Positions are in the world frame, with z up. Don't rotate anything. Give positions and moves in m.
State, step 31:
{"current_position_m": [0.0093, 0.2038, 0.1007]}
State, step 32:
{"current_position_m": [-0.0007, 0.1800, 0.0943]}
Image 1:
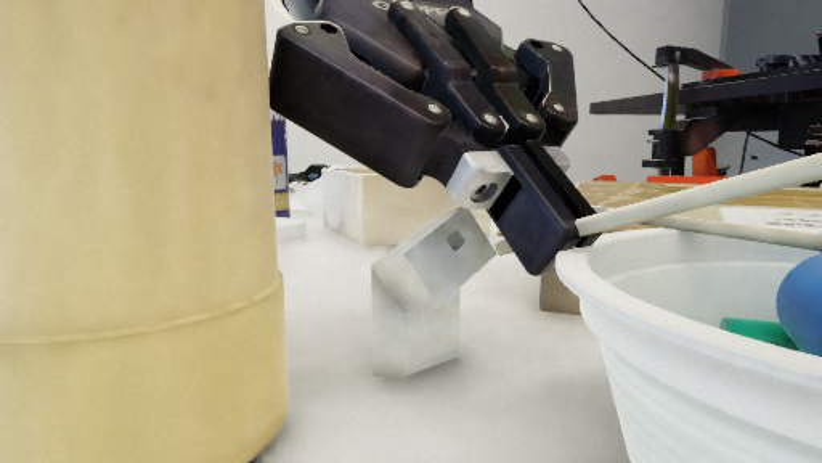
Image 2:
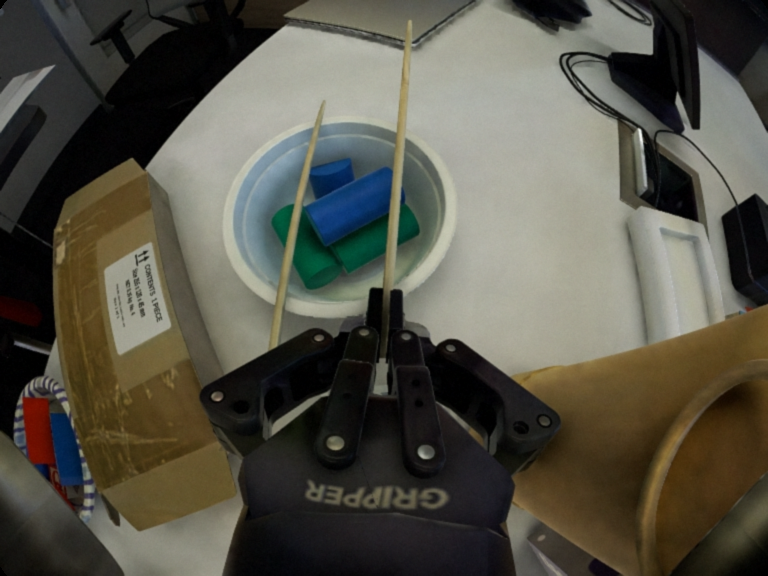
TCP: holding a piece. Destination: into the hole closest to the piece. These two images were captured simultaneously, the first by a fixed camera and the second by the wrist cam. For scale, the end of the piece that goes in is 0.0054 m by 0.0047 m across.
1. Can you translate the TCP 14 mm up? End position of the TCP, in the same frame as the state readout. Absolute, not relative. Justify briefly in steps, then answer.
Now at [-0.0007, 0.1800, 0.0943]
Move by [0.0000, 0.0000, 0.0140]
x: -0.0007 + 0.0000 = -0.0007
y: 0.1800 + 0.0000 = 0.1800
z: 0.0943 + 0.0140 = 0.1083
Answer: [-0.0007, 0.1800, 0.1083]
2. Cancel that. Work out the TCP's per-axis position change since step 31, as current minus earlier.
[-0.0100, -0.0238, -0.0064]
